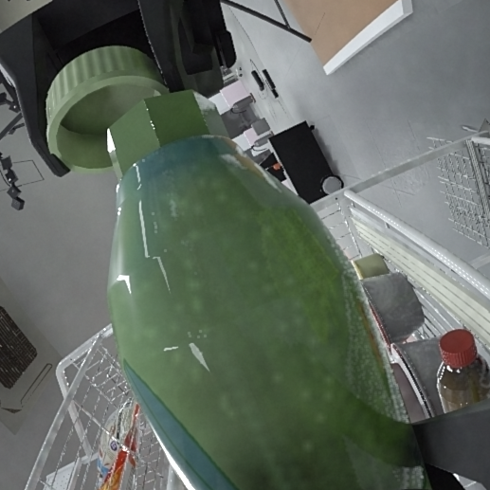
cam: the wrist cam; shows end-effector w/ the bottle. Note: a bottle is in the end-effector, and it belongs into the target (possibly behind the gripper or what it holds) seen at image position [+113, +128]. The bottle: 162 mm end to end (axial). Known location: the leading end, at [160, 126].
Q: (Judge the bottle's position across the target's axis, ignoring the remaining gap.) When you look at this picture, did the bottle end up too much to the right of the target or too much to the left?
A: right
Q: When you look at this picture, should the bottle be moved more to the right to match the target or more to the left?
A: left
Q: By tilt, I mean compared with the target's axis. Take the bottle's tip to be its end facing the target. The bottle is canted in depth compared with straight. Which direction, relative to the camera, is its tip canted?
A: Toward the camera
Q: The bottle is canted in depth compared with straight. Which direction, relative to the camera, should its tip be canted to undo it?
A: Away from the camera
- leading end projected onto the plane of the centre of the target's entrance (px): [153, 109]
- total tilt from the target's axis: 12°
